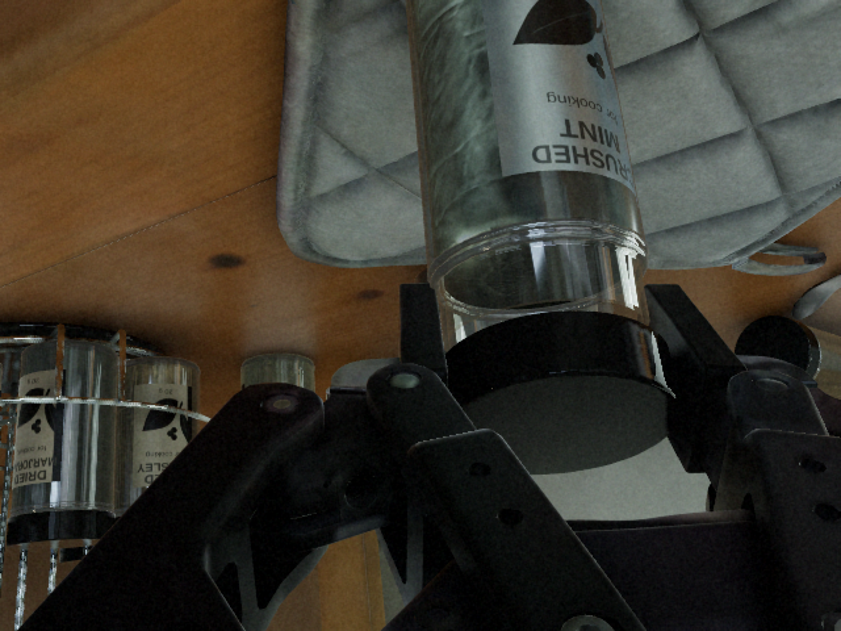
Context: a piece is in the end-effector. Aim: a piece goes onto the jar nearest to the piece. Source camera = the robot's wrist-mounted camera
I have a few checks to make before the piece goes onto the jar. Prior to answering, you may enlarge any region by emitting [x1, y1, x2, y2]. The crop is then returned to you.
[360, 190, 730, 560]
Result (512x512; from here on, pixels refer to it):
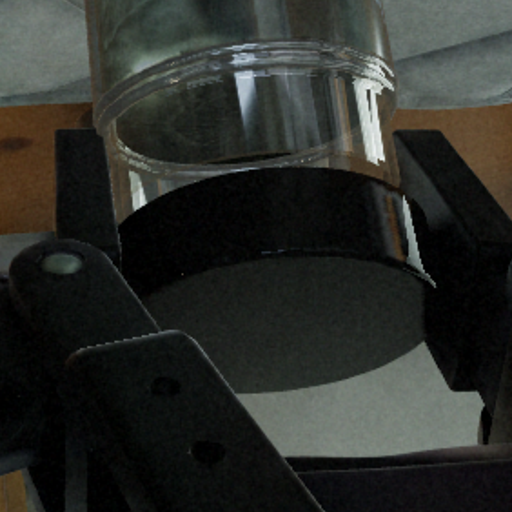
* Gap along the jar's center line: 7.2 mm

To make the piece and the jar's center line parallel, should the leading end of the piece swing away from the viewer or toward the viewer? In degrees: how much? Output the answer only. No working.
12.6 deg toward

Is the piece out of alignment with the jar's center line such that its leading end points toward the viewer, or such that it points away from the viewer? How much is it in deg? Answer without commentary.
12.6 deg away
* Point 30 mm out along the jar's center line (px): x=283, y=416
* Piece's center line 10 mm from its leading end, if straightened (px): x=272, y=322
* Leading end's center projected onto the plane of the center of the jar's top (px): x=256, y=203
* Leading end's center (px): x=262, y=252
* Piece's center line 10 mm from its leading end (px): x=271, y=317
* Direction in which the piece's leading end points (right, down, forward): [-0.04, -0.84, 0.54]

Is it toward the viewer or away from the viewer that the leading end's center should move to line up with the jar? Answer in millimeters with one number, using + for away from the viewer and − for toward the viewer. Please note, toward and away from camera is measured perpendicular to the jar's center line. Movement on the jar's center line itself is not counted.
-0.8
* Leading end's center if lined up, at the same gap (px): x=261, y=251
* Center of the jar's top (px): x=255, y=202
